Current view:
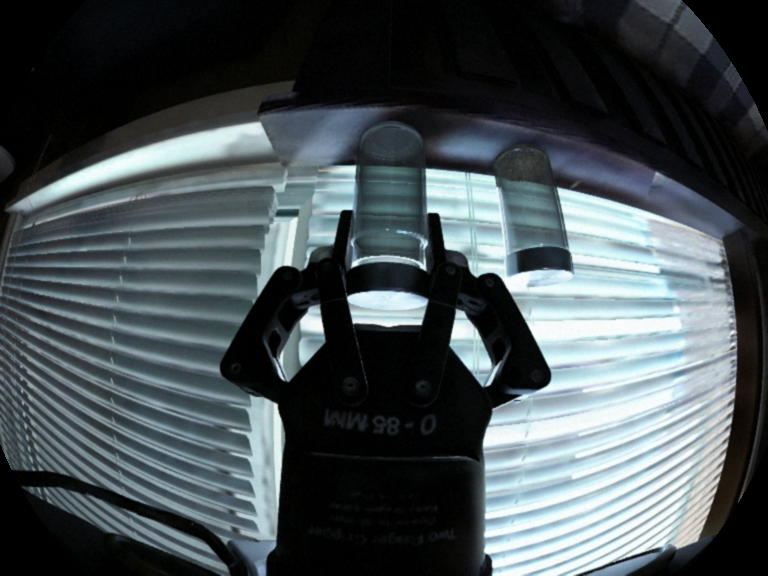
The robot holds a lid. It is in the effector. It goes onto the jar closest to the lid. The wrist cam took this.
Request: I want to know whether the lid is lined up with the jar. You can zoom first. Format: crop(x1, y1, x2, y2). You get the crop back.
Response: crop(340, 230, 470, 360)
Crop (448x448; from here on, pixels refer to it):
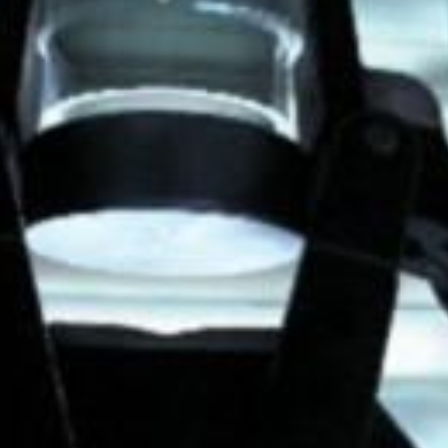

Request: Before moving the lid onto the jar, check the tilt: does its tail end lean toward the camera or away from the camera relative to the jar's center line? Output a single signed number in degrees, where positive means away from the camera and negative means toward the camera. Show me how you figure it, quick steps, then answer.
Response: If it were straight, the lid would be seen about 75° from end-on
It's seen about 72° from end-on
Its tail end leans 75 - 72 = 3° toward the camera, so its leading end points away from the camera
Answer: -3
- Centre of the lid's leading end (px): (166, 161)
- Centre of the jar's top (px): (165, 128)
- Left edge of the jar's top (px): (41, 124)
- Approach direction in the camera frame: [0.04, -0.98, 0.21]
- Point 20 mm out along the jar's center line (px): (160, 255)
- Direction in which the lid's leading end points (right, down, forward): [0.04, -0.96, 0.27]

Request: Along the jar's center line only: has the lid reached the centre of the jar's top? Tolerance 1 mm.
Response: No
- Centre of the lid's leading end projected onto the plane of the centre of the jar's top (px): (167, 129)
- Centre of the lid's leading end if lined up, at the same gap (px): (163, 159)
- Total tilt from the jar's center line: 4 degrees
